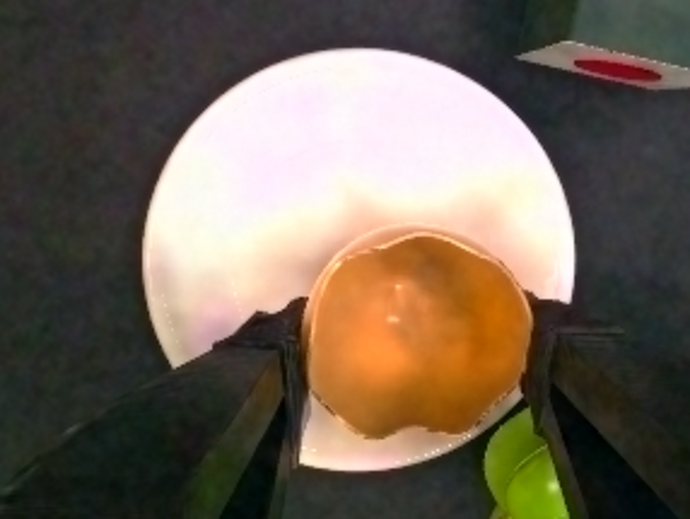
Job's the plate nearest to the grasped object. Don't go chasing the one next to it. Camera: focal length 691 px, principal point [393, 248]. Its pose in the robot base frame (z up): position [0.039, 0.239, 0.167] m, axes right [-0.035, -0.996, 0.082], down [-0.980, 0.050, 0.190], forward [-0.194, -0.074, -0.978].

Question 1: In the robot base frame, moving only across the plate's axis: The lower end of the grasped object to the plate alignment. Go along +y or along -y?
+y
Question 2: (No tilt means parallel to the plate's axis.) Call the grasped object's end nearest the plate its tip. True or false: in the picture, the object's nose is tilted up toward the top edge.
True
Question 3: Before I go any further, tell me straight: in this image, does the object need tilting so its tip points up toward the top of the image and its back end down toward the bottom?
No
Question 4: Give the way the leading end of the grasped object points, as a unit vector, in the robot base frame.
[0.19, 0.07, -0.98]
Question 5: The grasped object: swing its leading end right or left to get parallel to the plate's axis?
Right
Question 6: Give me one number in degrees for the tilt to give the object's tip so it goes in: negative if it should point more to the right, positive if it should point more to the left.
-4°
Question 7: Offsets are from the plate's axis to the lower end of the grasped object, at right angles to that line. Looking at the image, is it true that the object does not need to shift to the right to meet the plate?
Yes
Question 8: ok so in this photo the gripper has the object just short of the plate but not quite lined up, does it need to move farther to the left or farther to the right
farther to the left
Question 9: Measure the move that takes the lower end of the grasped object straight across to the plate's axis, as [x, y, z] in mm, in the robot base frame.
[1.2, 7.2, 0.0]
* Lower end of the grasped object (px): [394, 281]
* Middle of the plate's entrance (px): [361, 272]
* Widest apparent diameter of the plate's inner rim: 387 px
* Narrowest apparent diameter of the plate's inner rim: 377 px
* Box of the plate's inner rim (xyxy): [163, 74, 548, 451]
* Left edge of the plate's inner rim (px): [162, 276]
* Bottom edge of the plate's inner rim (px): [362, 452]
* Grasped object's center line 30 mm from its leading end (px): [420, 349]
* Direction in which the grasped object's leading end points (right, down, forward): [-0.16, -0.37, 0.92]
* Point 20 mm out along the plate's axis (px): [364, 294]
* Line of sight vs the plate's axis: 13°
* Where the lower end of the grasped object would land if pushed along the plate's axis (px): [392, 275]
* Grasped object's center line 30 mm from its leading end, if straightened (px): [408, 320]
